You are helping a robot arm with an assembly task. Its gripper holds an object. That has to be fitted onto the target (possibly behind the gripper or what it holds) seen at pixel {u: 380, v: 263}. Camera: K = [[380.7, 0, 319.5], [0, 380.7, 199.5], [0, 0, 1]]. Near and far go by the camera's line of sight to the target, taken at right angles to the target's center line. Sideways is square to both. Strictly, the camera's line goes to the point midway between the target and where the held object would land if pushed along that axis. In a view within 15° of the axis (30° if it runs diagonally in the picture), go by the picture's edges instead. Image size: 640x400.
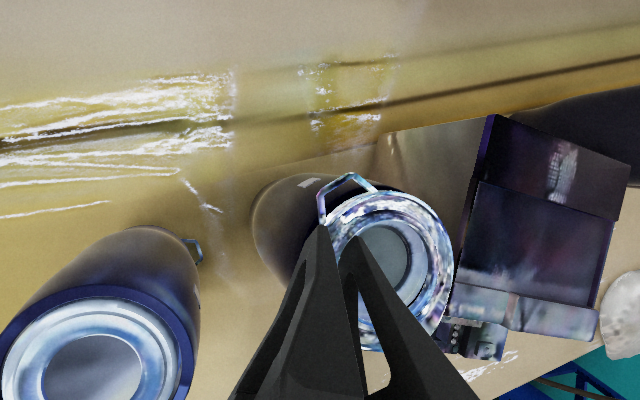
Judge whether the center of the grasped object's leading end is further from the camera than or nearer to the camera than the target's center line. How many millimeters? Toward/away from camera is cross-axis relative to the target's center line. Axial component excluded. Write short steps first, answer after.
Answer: Leading end at (376, 266), target at (380, 263)
Gap along the axis ≈ 8.1 mm
Pushed straight on, it lands at (368, 262)
Its miss has a component of 10.4 px nearer to the camera
Scale that way ≈ 1.89 px/mm
Offset = 10.4 / 1.89 = 5.5 mm
So: 5.5 mm nearer
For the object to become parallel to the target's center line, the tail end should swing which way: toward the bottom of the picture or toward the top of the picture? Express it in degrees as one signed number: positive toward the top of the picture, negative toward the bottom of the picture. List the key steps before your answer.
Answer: Leading end at (376, 266)
10 mm back along its center line: (387, 272)
If it were straight, that would be at (387, 272)
The difference has a component of 0.5 px toward the bottom of the picture
At about 2.39 px/mm, that's 0.5 / 2.39 = 0.2 mm
Its tail end leans asin(0.2 / 10) = 1° that way, so its leading end points toward the top of the picture
So: 1
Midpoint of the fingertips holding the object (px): (333, 237)
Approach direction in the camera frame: [-0.32, -0.08, 0.95]
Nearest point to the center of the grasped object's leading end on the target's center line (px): (388, 267)
